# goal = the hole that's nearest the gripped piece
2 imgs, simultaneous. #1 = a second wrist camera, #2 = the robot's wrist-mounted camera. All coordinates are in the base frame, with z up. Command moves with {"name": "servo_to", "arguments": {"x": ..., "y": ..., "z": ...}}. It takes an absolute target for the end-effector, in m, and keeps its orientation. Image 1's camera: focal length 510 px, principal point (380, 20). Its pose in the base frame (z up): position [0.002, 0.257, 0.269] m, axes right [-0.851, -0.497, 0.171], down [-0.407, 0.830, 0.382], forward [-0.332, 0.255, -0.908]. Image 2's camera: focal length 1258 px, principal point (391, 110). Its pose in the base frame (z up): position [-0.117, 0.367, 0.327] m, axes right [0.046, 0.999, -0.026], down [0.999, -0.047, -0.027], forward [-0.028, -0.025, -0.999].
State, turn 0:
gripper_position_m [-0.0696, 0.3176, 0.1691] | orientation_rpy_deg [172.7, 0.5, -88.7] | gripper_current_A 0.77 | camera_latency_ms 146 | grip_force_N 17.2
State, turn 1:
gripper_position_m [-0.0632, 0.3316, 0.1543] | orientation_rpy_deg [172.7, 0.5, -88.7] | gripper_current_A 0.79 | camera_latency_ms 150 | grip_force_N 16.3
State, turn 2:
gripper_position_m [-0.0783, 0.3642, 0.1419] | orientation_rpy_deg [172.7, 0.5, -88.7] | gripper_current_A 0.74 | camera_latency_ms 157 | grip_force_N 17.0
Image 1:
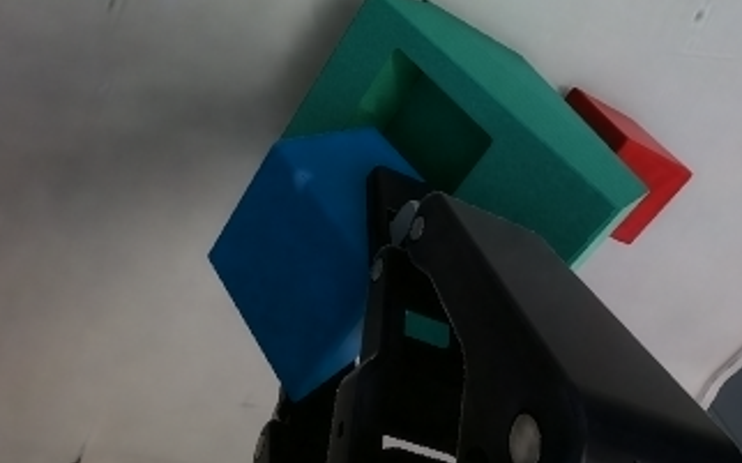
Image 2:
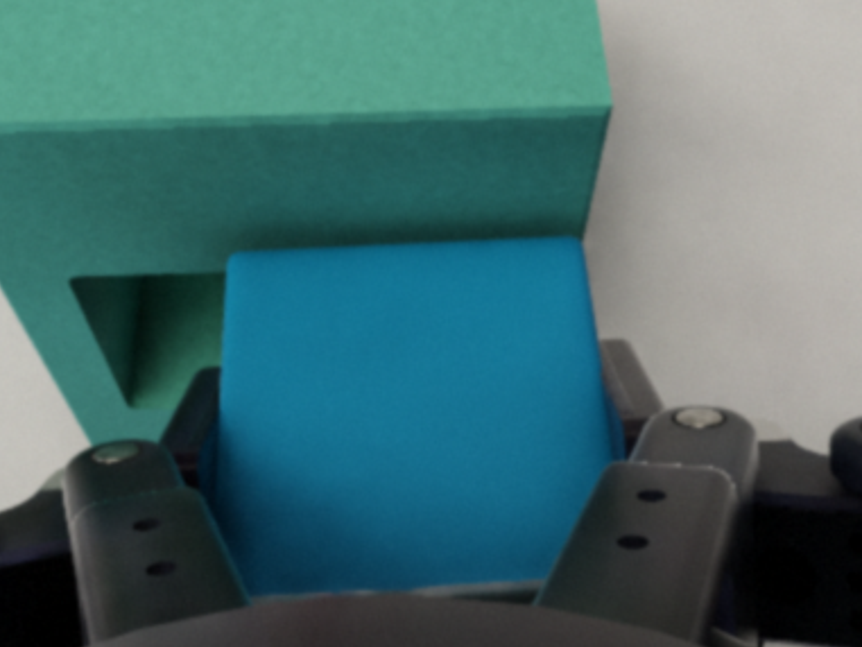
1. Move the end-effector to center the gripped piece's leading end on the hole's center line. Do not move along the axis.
{"name": "servo_to", "arguments": {"x": -0.0711, "y": 0.3384, "z": 0.1311}}
